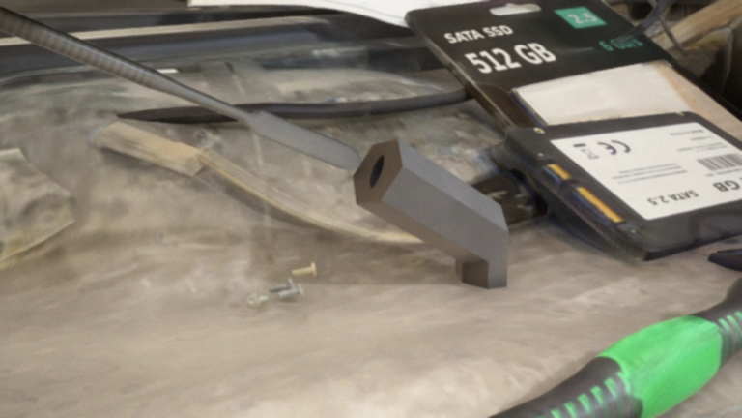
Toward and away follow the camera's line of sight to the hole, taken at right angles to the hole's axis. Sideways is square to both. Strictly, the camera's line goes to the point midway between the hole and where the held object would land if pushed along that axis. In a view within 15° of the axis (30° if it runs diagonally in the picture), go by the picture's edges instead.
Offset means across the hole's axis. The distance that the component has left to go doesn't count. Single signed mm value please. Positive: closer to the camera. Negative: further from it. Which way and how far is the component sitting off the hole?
-4.7

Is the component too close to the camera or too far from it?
Too far

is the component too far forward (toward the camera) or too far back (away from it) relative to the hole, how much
too far back, 4.7 mm

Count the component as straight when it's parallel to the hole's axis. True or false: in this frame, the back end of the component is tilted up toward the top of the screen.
False

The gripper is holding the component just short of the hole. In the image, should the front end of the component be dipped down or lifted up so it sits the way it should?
down

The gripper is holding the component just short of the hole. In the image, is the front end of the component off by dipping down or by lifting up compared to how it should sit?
up
